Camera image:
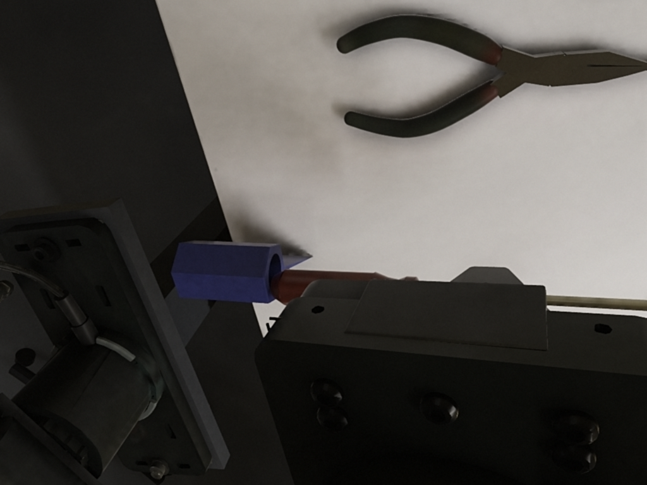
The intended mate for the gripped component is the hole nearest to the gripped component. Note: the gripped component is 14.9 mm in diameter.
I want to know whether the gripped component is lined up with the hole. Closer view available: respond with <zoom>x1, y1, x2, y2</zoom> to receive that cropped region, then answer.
<zoom>230, 220, 360, 350</zoom>
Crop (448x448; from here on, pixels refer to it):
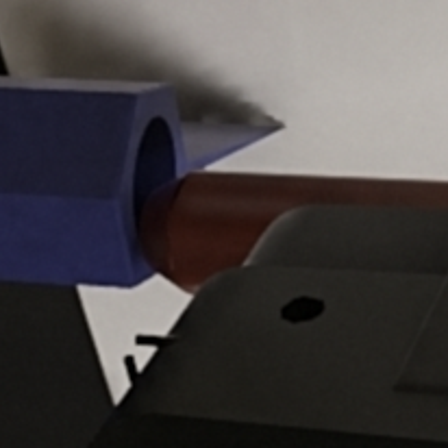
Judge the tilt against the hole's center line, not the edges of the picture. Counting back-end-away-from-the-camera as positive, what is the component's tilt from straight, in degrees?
-10.7 degrees
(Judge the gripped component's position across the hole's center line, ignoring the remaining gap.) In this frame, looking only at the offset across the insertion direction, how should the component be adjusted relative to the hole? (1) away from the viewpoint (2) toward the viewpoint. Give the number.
1
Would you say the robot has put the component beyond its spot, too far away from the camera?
No
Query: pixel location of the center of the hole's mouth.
[155, 183]
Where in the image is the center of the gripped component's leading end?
[152, 228]
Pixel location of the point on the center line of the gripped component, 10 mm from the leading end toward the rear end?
[227, 232]
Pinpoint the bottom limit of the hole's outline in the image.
[150, 251]
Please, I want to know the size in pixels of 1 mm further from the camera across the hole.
2.6
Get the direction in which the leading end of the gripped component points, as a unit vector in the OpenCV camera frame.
[-0.92, -0.01, 0.40]
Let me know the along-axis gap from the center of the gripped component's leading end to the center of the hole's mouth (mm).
1 mm
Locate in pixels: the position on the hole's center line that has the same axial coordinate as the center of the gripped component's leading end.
[162, 184]
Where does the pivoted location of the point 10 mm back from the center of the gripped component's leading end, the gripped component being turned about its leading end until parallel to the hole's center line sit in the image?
[233, 233]
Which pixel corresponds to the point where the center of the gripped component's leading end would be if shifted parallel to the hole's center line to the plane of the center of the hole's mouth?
[144, 228]
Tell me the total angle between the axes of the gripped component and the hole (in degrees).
10.8°
